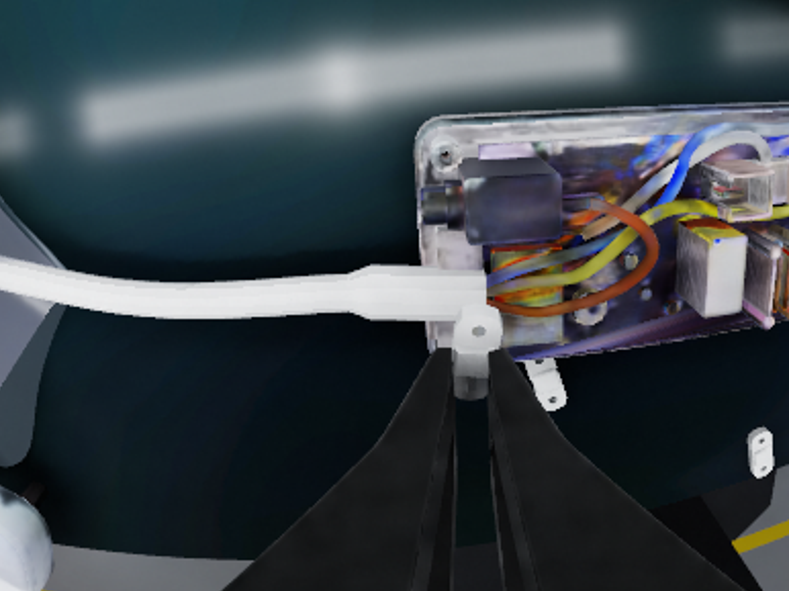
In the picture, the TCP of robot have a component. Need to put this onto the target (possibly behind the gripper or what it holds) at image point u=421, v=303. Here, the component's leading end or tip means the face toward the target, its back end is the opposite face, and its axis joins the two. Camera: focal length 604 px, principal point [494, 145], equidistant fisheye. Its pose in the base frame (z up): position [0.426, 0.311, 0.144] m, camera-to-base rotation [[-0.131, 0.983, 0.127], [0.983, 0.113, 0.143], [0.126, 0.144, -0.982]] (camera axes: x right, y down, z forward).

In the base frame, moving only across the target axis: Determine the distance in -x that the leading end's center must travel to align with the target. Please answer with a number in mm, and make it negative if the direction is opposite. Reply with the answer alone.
-1.6
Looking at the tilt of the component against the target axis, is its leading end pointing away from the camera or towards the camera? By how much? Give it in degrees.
16° towards
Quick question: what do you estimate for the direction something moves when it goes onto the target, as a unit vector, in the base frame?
[0.00, 0.00, -1.00]
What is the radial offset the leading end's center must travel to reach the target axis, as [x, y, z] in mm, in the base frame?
[1.6, -8.8, 0.0]
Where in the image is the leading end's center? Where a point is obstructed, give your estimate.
[473, 348]
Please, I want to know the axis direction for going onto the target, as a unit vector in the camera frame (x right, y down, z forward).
[-0.13, -0.14, 0.98]
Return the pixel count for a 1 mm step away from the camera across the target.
4.3
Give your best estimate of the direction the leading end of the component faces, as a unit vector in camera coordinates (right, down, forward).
[-0.04, -0.42, 0.91]
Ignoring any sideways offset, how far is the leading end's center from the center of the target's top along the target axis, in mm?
22.4 mm
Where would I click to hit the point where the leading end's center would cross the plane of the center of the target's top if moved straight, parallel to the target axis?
[463, 300]
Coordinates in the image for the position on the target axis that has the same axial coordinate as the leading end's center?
[423, 352]
